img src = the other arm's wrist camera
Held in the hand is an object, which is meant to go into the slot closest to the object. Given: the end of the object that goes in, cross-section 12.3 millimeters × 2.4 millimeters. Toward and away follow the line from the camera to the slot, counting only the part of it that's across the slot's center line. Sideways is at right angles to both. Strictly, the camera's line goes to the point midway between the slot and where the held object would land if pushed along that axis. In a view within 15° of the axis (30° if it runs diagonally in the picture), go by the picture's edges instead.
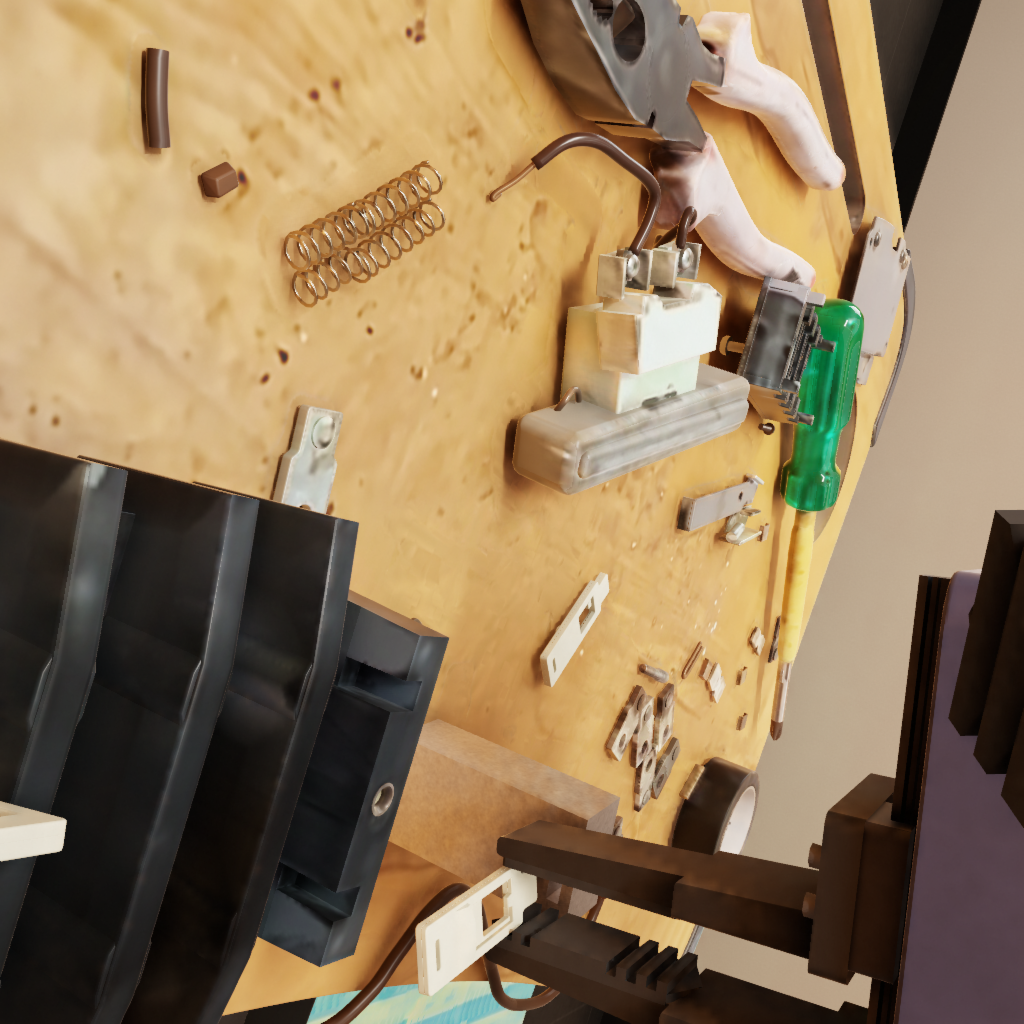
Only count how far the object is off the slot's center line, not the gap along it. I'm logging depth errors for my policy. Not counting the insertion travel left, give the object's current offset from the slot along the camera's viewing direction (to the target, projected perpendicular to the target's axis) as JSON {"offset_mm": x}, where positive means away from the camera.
{"offset_mm": -2}

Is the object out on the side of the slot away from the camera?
No

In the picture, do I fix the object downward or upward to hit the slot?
Fix it downward in the picture.

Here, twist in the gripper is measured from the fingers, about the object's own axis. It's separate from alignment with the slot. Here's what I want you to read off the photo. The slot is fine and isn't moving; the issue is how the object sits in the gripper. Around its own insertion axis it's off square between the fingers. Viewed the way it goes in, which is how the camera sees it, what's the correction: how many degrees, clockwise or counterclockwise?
7 degrees clockwise

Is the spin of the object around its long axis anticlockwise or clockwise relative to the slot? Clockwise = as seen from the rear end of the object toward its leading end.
Anticlockwise

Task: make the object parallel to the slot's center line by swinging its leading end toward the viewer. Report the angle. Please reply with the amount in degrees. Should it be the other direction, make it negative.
1

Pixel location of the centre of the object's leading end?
(531, 880)

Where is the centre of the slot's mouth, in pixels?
(557, 873)

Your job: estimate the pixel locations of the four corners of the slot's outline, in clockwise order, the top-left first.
(557, 843), (569, 849), (557, 904), (545, 898)

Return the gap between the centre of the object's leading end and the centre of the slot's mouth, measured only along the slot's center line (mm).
11

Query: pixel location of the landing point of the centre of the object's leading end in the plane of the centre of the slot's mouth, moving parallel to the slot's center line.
(558, 861)

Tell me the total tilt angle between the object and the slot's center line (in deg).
1
